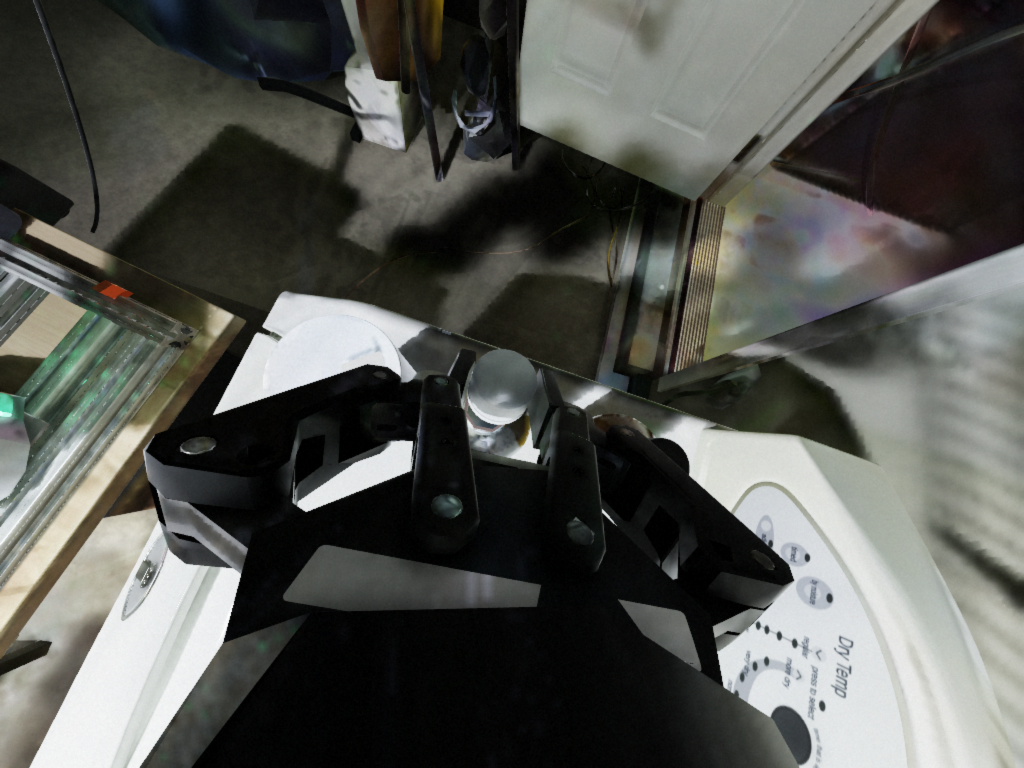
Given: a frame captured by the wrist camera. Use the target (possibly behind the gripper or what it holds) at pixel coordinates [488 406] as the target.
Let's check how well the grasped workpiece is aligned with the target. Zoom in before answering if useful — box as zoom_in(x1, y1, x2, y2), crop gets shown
zoom_in(450, 320, 560, 430)
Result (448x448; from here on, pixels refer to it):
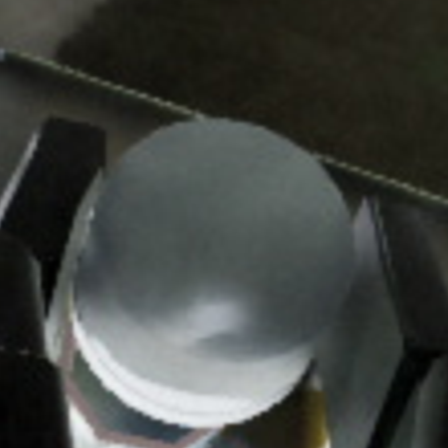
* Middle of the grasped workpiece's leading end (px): [196, 305]
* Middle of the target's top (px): [156, 353]
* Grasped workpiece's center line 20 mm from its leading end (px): [231, 234]
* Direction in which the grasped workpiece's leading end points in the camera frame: [-0.23, 0.42, 0.88]
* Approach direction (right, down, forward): [-0.11, 0.19, 0.98]
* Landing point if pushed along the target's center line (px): [192, 313]
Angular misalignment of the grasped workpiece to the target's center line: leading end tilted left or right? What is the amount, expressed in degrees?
Left, 7°
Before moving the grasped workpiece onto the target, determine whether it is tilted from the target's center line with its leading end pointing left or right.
Left
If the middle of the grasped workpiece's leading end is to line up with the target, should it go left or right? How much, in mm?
Left, 4.5 mm
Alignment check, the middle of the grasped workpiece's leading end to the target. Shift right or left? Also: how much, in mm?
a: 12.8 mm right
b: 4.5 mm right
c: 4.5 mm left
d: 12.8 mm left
c
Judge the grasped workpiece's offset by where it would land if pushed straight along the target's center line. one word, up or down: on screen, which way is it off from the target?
up
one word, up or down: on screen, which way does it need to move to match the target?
down
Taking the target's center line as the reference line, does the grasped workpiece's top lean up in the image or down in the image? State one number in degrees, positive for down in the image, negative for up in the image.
-14
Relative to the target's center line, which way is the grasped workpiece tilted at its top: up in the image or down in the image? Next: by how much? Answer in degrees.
Up, 14°
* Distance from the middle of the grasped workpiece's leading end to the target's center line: 6.9 mm
